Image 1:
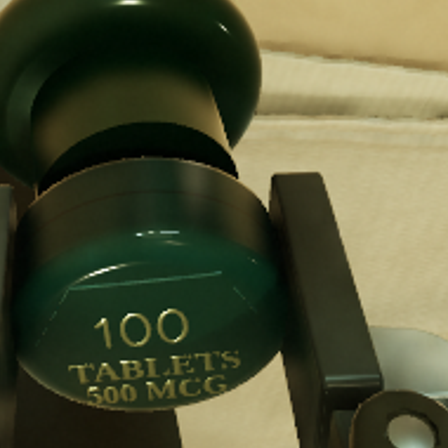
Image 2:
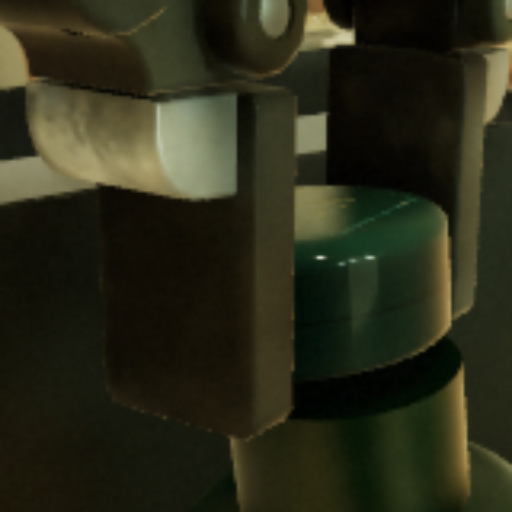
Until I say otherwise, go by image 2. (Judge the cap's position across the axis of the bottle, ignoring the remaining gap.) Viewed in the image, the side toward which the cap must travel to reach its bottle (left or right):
Right

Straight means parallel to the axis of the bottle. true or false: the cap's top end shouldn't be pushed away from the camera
true

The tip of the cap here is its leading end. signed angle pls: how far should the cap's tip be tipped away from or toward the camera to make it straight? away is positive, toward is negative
+5°

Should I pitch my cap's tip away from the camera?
Yes.

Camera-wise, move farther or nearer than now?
Nearer

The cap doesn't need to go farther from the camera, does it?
No, it doesn't.

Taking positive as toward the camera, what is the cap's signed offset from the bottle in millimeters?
-4 mm
